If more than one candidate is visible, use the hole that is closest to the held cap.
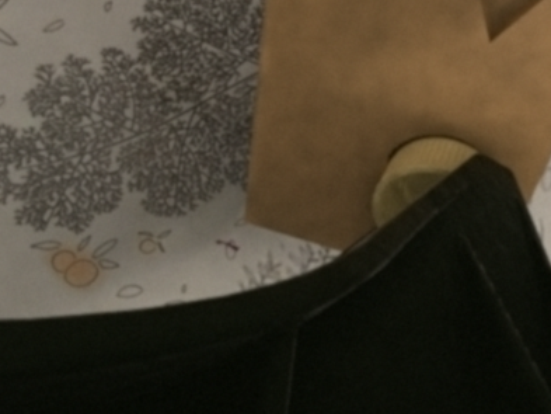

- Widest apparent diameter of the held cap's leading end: 113 px
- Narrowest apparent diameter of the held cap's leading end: 86 px
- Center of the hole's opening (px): (439, 184)
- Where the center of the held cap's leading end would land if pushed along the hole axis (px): (445, 173)

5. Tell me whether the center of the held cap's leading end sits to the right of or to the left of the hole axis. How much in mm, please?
Right, 1.1 mm

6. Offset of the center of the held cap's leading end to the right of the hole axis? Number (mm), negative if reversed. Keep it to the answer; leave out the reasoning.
1.1
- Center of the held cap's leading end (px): (443, 182)
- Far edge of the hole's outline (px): (429, 227)
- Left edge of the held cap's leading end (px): (389, 168)

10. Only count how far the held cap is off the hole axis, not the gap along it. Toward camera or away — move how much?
4.1 mm away from the camera.

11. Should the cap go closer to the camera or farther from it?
Farther
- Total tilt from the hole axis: 4°
